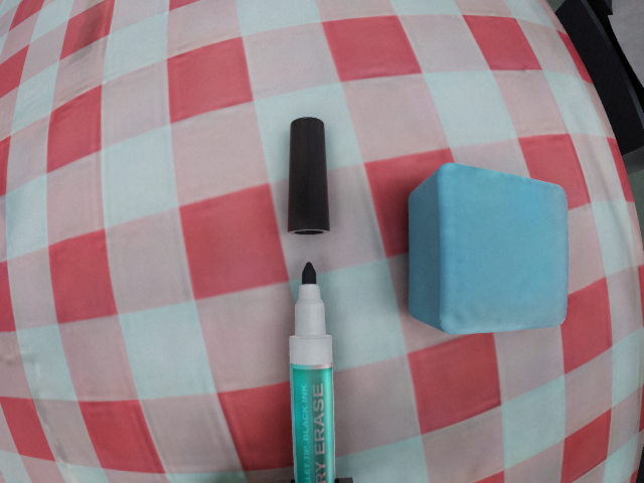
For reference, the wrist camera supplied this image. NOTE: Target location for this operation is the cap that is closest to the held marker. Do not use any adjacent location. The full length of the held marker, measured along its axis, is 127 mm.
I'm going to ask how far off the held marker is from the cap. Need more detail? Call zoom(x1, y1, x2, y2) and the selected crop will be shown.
zoom(230, 180, 380, 330)
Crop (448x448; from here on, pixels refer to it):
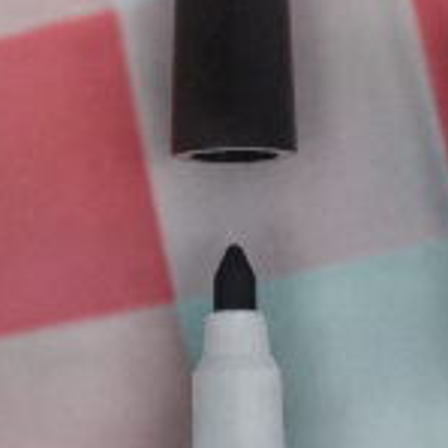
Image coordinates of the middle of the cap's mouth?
(234, 156)
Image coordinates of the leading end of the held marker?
(234, 245)
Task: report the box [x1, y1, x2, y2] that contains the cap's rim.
[191, 150, 277, 161]
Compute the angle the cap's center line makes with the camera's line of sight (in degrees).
82.8°
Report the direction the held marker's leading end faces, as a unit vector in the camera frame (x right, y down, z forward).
[-0.03, -0.98, 0.22]
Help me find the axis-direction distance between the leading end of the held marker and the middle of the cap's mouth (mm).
11.3 mm
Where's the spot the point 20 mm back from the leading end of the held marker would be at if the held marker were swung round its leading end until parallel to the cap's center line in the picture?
(238, 411)
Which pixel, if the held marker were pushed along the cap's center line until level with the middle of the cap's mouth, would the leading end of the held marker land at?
(232, 151)
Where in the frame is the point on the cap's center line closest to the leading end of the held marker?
(236, 246)
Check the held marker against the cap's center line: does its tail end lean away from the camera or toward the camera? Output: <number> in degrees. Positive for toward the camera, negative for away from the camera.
7.1
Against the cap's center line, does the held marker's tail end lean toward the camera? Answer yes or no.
Yes
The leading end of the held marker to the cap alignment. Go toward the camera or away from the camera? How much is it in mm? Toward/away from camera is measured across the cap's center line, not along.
Can't tell exactly from this view: probably between 1.0 mm away and 14.0 mm away. I'd look again from closer, or from another side.
